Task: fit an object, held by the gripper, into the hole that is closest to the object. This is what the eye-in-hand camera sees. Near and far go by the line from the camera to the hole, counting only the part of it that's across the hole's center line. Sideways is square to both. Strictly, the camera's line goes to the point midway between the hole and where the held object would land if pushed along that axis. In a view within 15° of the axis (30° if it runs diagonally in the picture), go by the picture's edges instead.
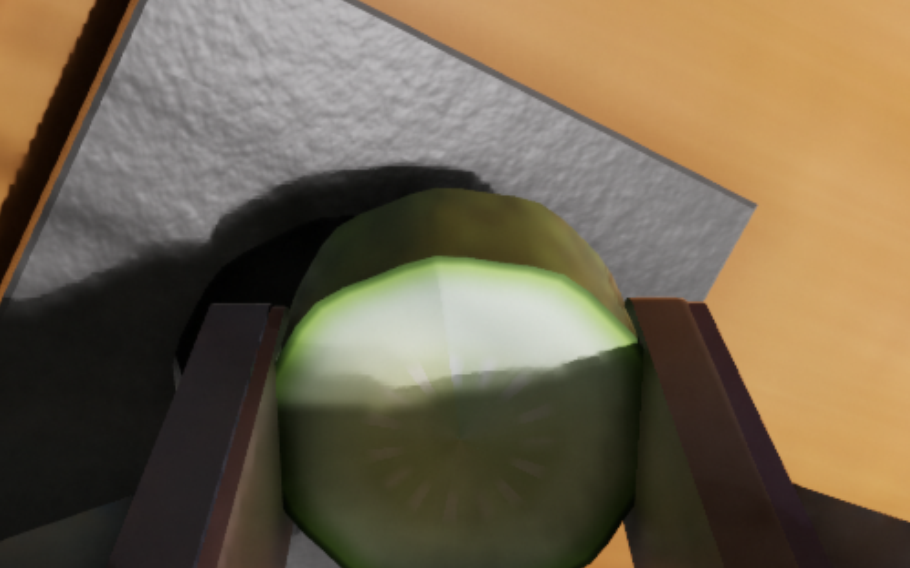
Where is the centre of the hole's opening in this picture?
(349, 371)

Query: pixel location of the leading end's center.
(456, 342)

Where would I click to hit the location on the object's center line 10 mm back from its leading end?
(458, 386)

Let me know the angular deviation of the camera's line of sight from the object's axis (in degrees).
26

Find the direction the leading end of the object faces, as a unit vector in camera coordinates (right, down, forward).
[0.01, -0.28, 0.96]

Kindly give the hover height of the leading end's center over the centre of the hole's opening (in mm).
12

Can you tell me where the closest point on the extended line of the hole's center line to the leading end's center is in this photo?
(370, 420)

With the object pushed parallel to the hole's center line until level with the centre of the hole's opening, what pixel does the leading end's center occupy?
(426, 300)

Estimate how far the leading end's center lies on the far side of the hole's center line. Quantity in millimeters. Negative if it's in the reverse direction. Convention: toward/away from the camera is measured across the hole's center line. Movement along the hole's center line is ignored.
-3

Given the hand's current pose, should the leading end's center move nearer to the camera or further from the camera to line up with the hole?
Further

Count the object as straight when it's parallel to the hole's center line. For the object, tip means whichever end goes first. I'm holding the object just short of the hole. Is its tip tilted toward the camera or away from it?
Away from the camera.

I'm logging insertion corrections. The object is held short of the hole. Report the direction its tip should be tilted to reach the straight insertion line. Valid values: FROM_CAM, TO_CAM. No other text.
TO_CAM

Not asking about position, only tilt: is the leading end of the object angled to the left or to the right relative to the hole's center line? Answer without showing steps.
Right
